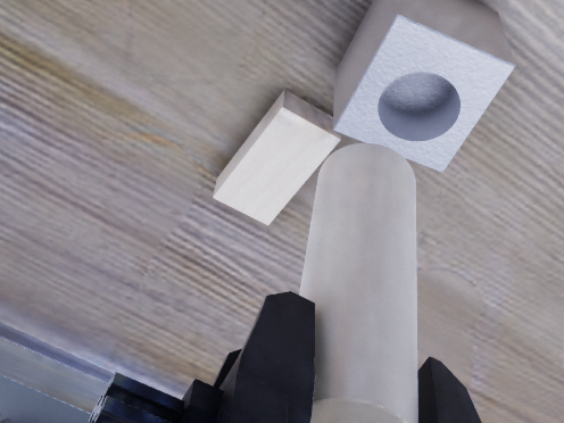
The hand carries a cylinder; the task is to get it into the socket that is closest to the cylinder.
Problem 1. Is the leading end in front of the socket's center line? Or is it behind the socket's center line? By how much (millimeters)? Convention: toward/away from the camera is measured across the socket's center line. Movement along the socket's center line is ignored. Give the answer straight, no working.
In front, 11.7 mm
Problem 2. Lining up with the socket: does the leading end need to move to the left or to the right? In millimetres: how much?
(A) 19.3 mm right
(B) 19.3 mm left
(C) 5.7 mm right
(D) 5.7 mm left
A
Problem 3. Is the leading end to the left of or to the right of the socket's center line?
Left
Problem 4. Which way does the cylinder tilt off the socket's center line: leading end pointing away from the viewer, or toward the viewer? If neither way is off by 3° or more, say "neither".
neither
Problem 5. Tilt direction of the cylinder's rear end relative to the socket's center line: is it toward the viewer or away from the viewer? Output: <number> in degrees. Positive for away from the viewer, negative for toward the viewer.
-1.4
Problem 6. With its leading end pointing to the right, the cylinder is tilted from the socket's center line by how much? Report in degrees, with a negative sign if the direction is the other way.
3.5
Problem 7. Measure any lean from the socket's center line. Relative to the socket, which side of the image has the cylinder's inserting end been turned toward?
Right
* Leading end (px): (366, 183)
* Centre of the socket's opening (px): (419, 107)
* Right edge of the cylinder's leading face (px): (415, 181)
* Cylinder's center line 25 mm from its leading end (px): (362, 237)
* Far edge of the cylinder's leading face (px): (370, 220)
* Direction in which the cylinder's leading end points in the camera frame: [0.07, -0.57, 0.82]
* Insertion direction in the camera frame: [0.01, -0.59, 0.81]
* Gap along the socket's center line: 57.6 mm
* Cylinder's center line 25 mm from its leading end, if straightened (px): (367, 239)
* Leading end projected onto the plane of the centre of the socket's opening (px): (364, 85)
